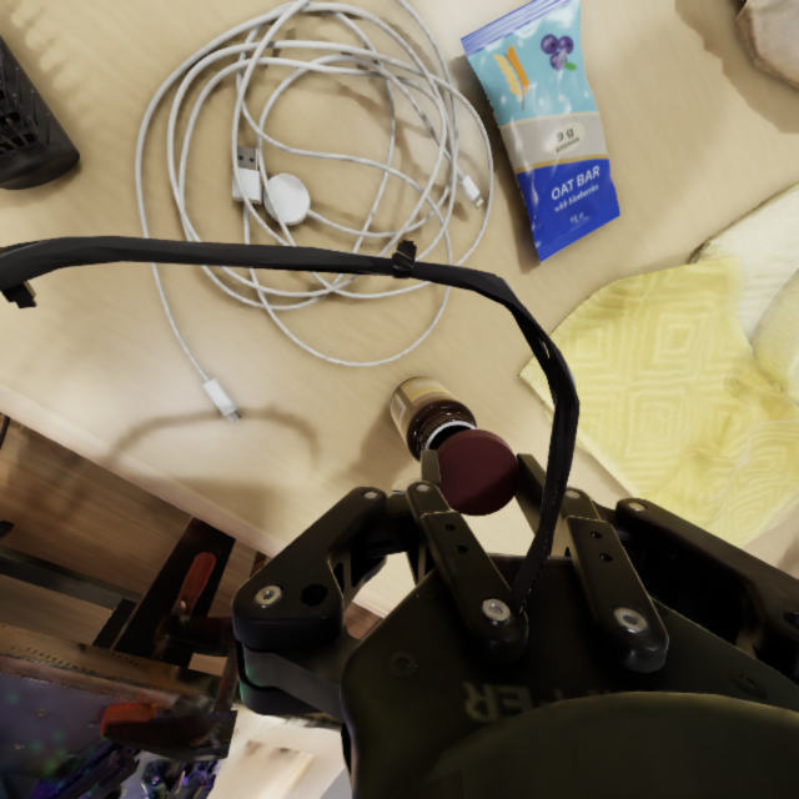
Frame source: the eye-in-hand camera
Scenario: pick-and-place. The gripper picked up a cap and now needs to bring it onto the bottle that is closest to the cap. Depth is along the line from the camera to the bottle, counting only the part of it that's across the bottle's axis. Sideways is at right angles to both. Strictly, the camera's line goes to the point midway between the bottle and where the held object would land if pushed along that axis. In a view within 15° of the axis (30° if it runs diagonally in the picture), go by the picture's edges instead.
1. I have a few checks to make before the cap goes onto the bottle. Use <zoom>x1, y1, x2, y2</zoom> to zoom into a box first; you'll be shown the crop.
<zoom>390, 380, 540, 530</zoom>
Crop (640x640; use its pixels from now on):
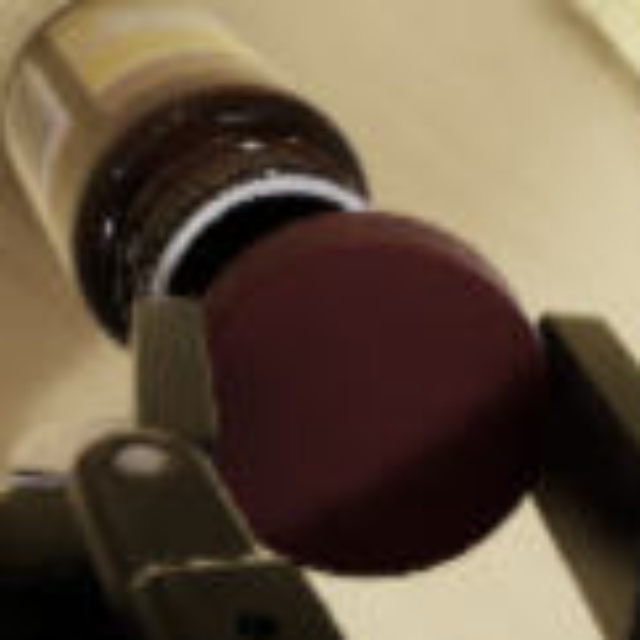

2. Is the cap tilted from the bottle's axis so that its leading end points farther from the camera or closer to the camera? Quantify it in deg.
Farther, 12°

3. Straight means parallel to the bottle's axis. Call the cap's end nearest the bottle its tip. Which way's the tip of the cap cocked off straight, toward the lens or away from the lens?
Away

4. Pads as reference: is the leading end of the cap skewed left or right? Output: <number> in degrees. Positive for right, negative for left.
0

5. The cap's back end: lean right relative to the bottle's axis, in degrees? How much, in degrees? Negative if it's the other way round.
-8

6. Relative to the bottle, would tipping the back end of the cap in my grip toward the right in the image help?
Yes

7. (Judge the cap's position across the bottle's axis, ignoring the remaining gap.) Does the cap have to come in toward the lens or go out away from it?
out
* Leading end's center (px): x=355, y=377
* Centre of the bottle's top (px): x=276, y=300
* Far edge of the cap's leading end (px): x=452, y=507
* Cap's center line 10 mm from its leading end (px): x=369, y=416
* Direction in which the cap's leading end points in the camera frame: [0.05, -0.23, 0.97]
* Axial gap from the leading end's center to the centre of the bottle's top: 0.0266 m
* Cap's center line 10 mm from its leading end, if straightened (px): x=391, y=421
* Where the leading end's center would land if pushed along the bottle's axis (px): x=276, y=280
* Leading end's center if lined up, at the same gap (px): x=354, y=399
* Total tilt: 15°
